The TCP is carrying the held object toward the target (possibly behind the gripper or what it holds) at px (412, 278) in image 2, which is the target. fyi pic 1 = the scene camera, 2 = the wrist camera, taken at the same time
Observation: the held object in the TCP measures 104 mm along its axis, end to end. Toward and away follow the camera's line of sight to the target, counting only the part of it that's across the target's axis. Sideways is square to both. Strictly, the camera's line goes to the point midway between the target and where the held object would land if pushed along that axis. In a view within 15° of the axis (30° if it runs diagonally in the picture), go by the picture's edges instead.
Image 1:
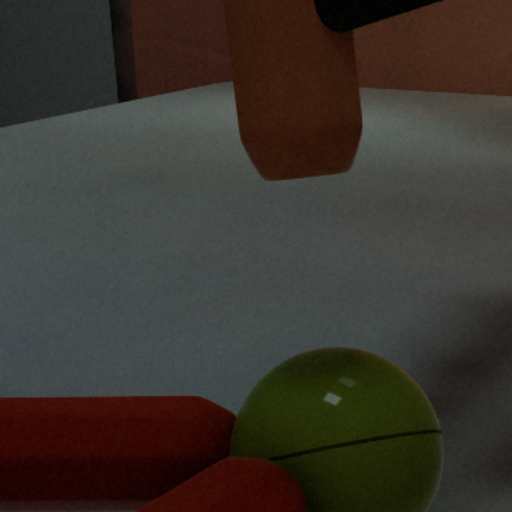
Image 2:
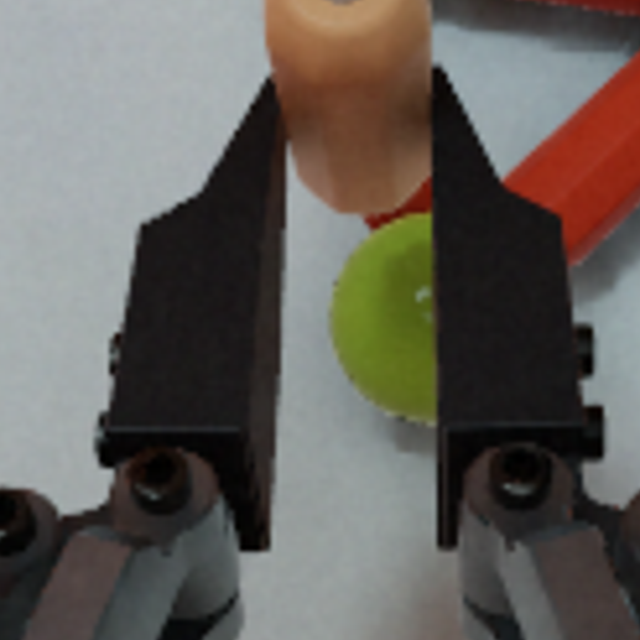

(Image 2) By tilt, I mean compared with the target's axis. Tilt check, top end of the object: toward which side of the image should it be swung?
Left
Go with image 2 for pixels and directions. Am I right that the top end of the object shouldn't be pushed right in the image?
Yes
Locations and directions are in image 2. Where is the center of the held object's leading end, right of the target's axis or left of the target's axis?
Left
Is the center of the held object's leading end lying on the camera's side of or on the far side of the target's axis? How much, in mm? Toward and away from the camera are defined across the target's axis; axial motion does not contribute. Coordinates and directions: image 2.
8.1 mm to the far side
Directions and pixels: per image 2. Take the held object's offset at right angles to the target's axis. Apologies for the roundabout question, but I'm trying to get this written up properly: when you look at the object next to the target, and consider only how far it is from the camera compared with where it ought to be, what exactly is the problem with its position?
It's too far from the camera
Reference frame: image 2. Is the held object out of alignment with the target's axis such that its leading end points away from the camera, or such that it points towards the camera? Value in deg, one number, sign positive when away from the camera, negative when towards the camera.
+10
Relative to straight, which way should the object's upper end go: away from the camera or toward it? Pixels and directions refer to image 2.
Its upper end should go away from the camera.
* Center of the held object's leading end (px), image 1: (327, 355)
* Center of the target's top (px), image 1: (334, 354)
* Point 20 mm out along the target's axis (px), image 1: (330, 231)
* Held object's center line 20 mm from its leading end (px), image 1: (312, 221)
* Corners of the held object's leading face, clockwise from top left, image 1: (261, 351), (391, 337), (401, 358), (255, 375)
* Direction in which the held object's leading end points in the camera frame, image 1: [0.11, 0.98, 0.14]
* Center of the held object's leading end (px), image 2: (373, 236)
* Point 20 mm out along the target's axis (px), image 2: (380, 224)
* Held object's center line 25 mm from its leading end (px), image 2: (365, 173)
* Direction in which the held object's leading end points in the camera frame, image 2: [0.08, 0.47, 0.88]
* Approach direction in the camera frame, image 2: [0.28, 0.52, 0.81]
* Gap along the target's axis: 3.1 mm
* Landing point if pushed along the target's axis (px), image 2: (378, 244)
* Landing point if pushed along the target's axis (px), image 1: (328, 374)
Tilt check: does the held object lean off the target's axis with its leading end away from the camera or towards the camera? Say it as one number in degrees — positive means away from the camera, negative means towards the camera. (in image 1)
-12
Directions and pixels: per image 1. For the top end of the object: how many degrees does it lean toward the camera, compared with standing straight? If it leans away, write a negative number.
-12°
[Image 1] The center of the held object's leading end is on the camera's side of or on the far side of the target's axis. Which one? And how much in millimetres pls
8.2 mm to the camera's side
